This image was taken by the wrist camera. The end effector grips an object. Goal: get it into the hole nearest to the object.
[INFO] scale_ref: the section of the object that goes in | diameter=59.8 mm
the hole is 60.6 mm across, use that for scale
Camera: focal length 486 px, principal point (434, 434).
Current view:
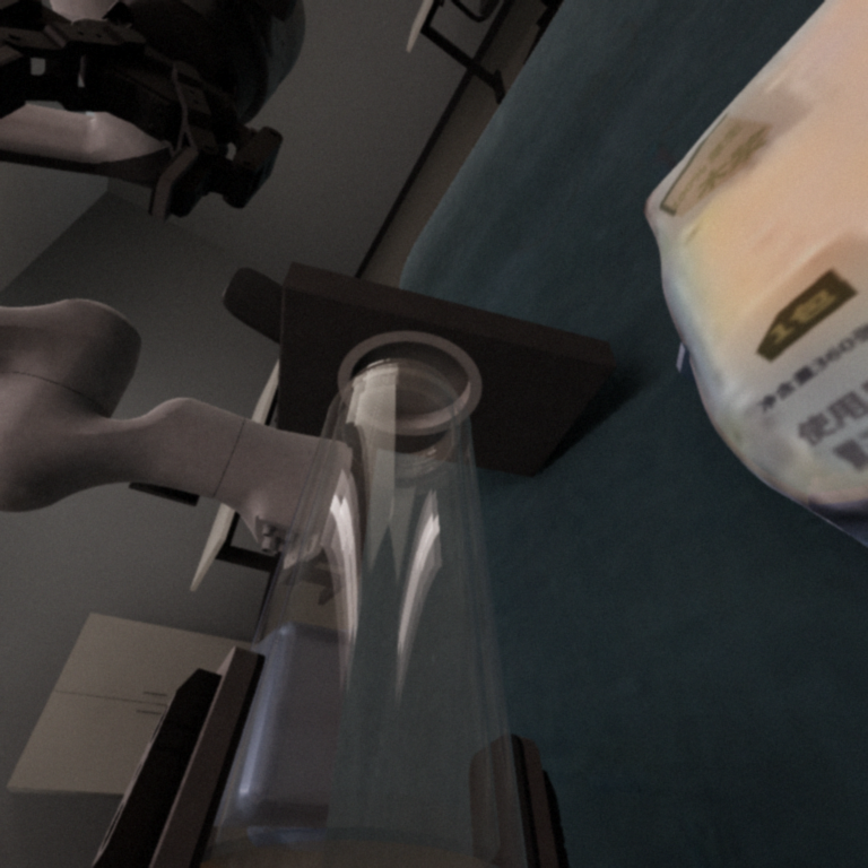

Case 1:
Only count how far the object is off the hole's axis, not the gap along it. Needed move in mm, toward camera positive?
6.2 mm
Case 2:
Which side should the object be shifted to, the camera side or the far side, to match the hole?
The camera side, 6.2 mm.
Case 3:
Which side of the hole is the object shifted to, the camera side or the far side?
The far side, 6.2 mm.
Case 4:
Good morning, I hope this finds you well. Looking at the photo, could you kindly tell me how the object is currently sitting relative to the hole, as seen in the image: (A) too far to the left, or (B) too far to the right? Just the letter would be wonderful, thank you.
A
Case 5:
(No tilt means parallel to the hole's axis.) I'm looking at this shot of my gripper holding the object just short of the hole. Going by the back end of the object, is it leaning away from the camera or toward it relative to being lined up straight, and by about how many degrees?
Toward the camera, 16°
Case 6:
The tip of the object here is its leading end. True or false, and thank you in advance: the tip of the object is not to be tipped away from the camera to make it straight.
True
